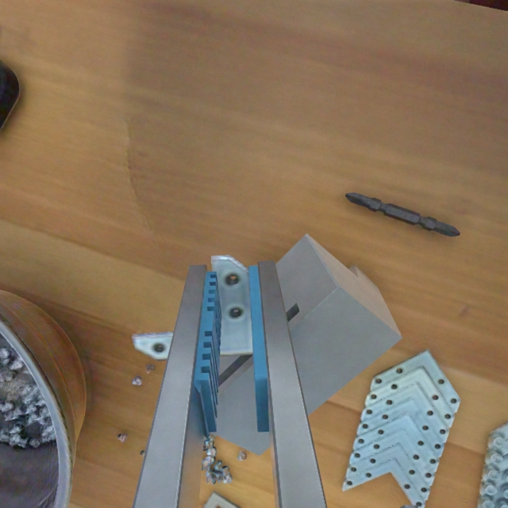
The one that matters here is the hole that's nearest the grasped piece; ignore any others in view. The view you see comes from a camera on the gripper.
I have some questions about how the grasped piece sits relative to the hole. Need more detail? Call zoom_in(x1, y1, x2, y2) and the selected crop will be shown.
zoom_in(160, 250, 400, 490)
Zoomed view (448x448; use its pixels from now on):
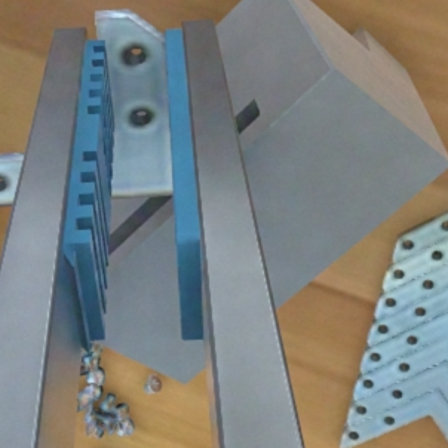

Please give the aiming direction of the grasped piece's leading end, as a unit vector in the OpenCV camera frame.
[0.73, 0.55, 0.40]

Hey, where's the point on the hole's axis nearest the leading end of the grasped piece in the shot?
(168, 186)

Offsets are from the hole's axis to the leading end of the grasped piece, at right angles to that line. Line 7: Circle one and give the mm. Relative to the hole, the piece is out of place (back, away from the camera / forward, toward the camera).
Forward, toward the camera, 5.0 mm

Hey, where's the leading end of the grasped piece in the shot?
(179, 192)

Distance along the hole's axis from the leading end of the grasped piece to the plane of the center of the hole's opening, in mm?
0.6 mm

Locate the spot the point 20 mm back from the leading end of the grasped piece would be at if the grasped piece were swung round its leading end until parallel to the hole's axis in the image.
(106, 145)

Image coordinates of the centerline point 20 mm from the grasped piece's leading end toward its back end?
(105, 146)

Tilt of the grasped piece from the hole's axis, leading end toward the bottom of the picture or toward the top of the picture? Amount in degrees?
1° up

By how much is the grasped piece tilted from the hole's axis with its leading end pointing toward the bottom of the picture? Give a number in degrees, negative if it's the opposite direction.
-1

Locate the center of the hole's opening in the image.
(170, 187)

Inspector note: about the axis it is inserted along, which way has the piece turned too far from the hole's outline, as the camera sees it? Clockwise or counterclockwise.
clockwise

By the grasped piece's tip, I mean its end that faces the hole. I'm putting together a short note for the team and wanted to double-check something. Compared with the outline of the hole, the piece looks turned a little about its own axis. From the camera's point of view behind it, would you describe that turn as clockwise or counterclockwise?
Clockwise
